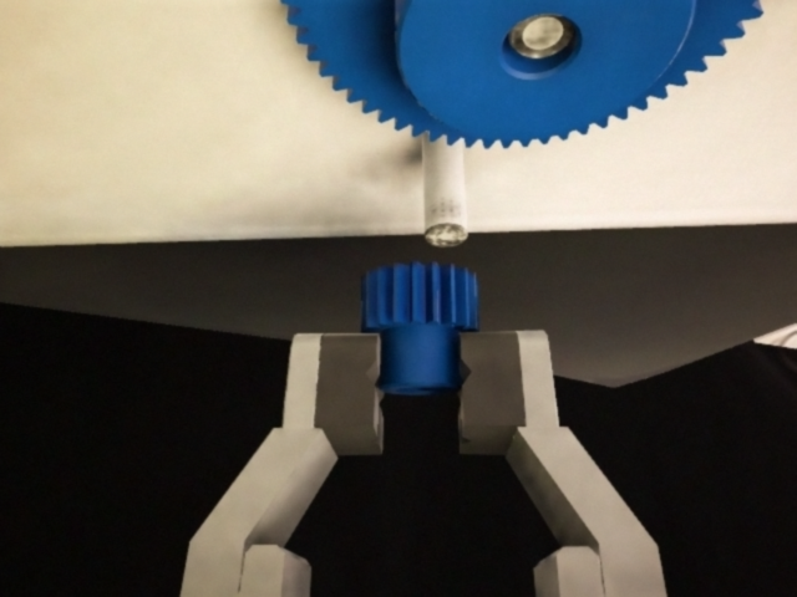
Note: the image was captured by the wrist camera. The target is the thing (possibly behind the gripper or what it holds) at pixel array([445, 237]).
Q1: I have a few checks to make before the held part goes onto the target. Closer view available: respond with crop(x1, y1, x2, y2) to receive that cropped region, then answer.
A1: crop(310, 200, 540, 430)
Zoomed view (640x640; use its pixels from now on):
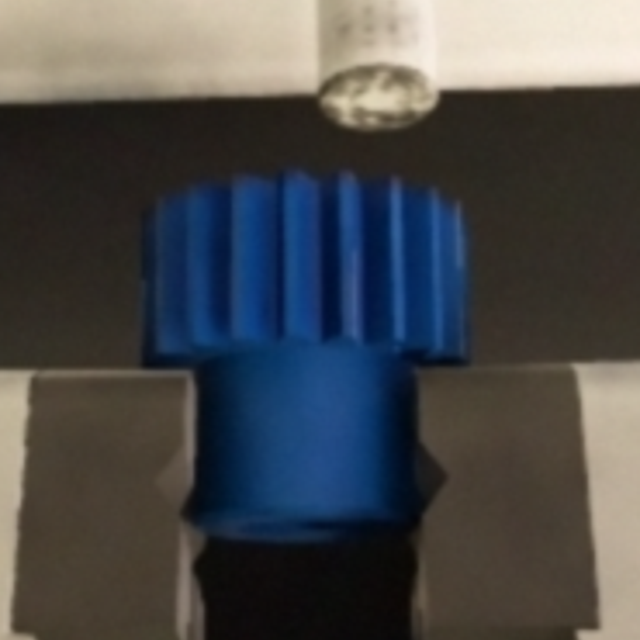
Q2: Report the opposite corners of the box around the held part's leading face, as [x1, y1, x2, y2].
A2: [143, 168, 463, 264]
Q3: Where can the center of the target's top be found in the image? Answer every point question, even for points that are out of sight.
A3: (377, 103)
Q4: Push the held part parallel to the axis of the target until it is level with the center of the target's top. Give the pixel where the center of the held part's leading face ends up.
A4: (301, 171)
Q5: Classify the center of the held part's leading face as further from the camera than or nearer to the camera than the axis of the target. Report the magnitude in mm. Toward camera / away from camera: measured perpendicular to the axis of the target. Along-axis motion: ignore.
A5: further, 8.9 mm
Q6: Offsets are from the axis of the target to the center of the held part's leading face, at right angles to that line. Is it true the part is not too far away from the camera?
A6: No
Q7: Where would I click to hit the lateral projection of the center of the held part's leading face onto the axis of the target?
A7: (379, 155)
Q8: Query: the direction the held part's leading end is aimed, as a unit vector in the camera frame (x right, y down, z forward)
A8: [0.00, -0.96, 0.27]
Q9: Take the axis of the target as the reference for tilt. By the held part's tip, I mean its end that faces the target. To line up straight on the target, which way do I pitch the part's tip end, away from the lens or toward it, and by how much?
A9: Away from the lens, 9.0°
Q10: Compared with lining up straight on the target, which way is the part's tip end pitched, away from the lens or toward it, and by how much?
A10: Toward the lens, 9.0°
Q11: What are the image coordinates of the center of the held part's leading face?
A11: (302, 221)
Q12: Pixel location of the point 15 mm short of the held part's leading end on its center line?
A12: (304, 440)
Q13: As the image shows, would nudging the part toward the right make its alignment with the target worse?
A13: No
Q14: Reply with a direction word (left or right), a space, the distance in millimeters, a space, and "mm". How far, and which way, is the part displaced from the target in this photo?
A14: left 5.1 mm
